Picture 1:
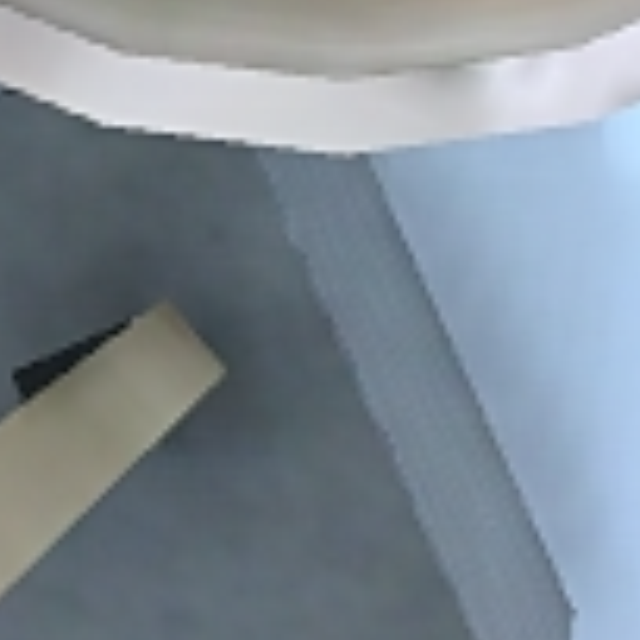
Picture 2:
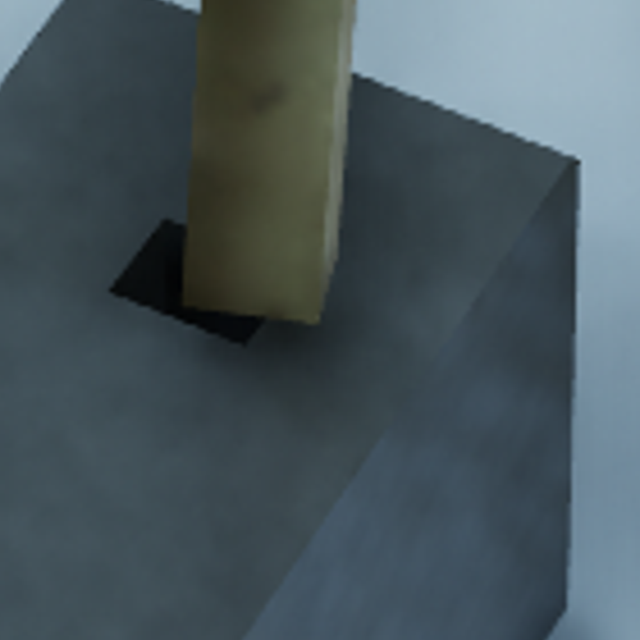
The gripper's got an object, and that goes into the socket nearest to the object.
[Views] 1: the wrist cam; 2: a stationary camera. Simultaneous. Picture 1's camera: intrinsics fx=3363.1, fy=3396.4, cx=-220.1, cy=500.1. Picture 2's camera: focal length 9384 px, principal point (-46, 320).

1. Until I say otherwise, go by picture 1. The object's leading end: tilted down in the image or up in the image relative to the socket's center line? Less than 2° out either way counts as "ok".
down
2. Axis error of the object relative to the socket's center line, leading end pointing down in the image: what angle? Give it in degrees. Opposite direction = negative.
4.7
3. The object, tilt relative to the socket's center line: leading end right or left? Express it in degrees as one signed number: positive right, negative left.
1.4
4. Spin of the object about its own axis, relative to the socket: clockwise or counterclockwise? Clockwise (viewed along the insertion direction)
counterclockwise
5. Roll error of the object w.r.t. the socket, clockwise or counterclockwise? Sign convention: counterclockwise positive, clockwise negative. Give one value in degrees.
18.5
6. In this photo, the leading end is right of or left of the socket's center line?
right
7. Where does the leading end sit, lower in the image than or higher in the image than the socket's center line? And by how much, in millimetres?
higher, 1.6 mm
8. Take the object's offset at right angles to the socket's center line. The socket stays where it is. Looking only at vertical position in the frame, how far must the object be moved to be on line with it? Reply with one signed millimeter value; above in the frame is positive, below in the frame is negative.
-1.6 mm
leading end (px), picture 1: (148, 378)
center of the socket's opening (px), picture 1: (97, 393)
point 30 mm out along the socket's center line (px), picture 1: (14, 514)
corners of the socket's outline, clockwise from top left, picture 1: (7, 373), (142, 313), (188, 412), (53, 470)
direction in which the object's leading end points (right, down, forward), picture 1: [0.27, -0.17, 0.95]
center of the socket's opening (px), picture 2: (204, 281)
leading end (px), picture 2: (259, 283)
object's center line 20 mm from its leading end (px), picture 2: (274, 48)
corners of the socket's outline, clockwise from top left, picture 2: (161, 216), (301, 271), (247, 347), (107, 292)
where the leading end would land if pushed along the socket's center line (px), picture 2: (259, 305)
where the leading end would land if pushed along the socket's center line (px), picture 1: (153, 371)
